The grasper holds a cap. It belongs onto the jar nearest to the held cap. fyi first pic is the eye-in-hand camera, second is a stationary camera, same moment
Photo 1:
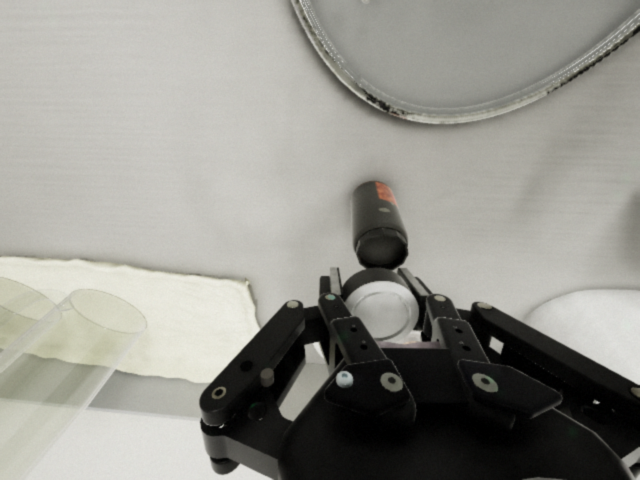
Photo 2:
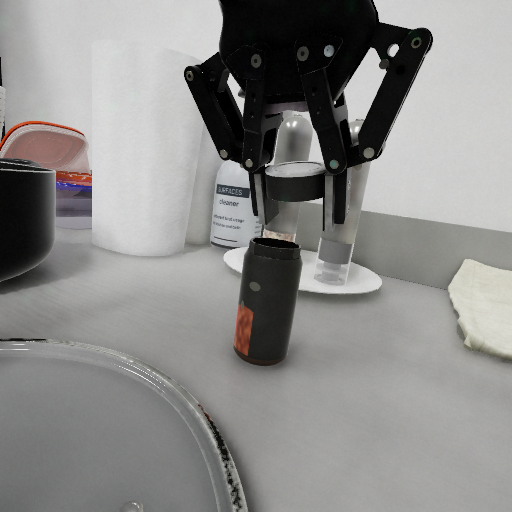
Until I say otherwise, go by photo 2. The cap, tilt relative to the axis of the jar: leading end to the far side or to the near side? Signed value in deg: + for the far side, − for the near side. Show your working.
If it were straight, the cap would be seen about 89° from end-on
It's seen about 75° from end-on
Its rear end leans 89 - 75 = 14° to the near side, so its leading end points to the far side
Answer: 14

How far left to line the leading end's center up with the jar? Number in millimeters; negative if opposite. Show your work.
Leading end at [298, 192], jar at [275, 242]
Gap along the axis ≈ 35.0 mm
Pushed straight on, it lands at [289, 244]
Its miss has a component of 14.4 px right
Scale that way ≈ 1.47 px/mm
Offset = 14.4 / 1.47 = 9.8 mm
Answer: 9.8

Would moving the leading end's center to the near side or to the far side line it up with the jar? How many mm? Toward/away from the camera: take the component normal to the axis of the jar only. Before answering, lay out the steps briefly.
Photo 2: leading end at [298, 192], jar at [275, 242]
Photo 1: leading end at [373, 298], jar at [382, 254]
Let g be the gap along the axis, d the offset away from photo 2's camera, and s the offset to the right in photo 2
s ≈ 9.8 mm
In photo 2 it looks 34.7 mm out along the axis: 0.98 g + 0.18 d = 34.7
In photo 1 it looks 24.9 mm out along the axis: 0.66 g + 0.75 d + 0.05 s = 24.9
Solving: g = 35.1 mm, d = 1.7 mm
Answer: near side, 1.7 mm

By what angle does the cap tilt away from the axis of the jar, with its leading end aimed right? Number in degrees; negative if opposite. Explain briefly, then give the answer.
Leading end at [298, 192]
10 mm back along its center line: [297, 177]
If it were straight, that would be at [300, 177]
The difference has a component of 2.8 px left
At about 1.55 px/mm, that's 2.8 / 1.55 = 1.8 mm
Its rear end leans asin(1.8 / 10) = 10° that way, so its leading end points right
Answer: 10
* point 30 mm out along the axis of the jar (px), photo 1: [388, 287]
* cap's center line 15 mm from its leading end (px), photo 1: [379, 314]
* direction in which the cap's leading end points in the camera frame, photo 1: [0.00, -0.35, 0.94]
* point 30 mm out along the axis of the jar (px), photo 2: [282, 198]
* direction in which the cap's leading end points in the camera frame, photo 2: [0.08, 0.89, 0.44]
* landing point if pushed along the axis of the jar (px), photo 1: [368, 259]
